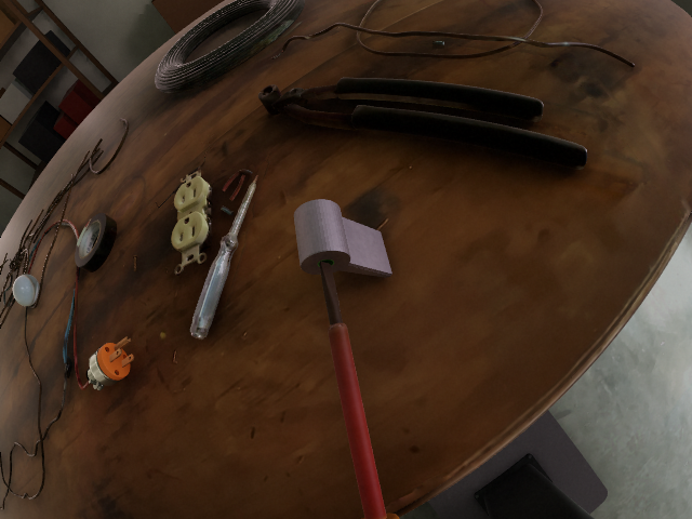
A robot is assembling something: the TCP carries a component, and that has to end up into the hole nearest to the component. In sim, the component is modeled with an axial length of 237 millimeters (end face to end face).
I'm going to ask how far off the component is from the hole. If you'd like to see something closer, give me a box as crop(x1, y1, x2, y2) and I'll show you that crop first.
crop(270, 240, 380, 350)
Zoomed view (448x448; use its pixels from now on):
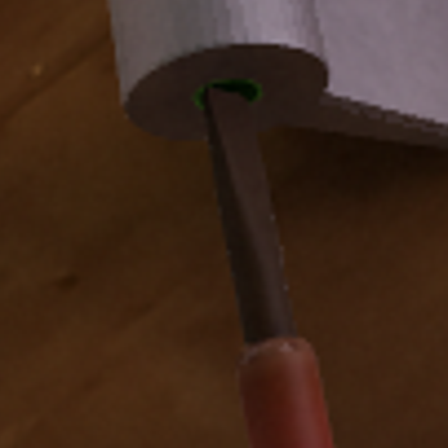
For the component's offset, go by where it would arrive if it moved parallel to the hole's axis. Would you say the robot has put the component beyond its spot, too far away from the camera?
No
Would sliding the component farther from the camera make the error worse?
No
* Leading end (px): (224, 93)
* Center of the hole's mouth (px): (227, 95)
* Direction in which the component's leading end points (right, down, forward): [-0.19, -0.87, 0.45]
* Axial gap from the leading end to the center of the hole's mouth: 1.2 mm
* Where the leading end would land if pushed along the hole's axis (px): (222, 84)
